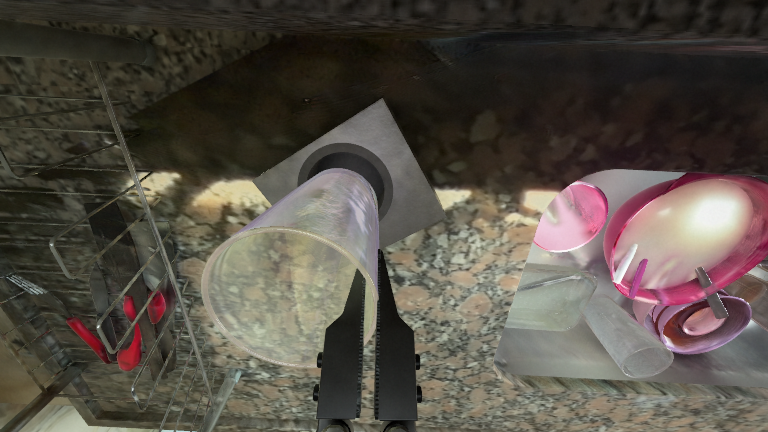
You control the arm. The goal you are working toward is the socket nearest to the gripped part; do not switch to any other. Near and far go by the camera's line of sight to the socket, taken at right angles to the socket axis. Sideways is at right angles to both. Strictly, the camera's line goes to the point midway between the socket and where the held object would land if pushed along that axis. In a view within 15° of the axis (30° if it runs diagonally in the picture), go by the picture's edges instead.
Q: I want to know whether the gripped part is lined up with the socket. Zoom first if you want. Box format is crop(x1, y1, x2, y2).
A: crop(200, 80, 500, 380)
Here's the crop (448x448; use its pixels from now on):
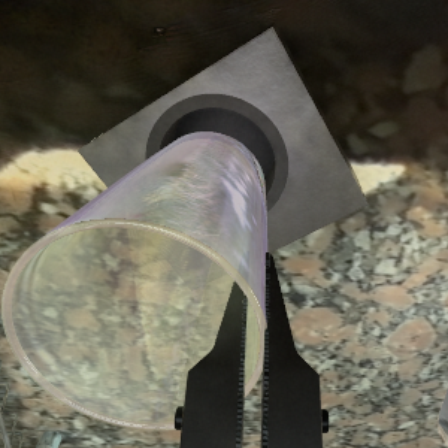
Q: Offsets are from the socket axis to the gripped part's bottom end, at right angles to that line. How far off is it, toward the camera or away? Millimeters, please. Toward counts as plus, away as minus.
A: -5 mm
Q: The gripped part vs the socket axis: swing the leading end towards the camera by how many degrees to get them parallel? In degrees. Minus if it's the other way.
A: 1
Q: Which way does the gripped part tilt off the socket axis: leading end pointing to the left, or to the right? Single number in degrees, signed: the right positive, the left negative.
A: 1
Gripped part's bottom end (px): (210, 184)
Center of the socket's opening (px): (217, 166)
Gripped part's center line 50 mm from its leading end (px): (188, 230)
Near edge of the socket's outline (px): (239, 113)
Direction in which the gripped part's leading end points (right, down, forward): [0.03, -0.40, 0.91]
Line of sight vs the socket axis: 22°
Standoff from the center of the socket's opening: 14 mm
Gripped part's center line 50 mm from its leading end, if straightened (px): (189, 233)
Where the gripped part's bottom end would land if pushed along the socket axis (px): (214, 174)
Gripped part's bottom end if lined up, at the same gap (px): (212, 175)
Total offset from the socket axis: 5 mm
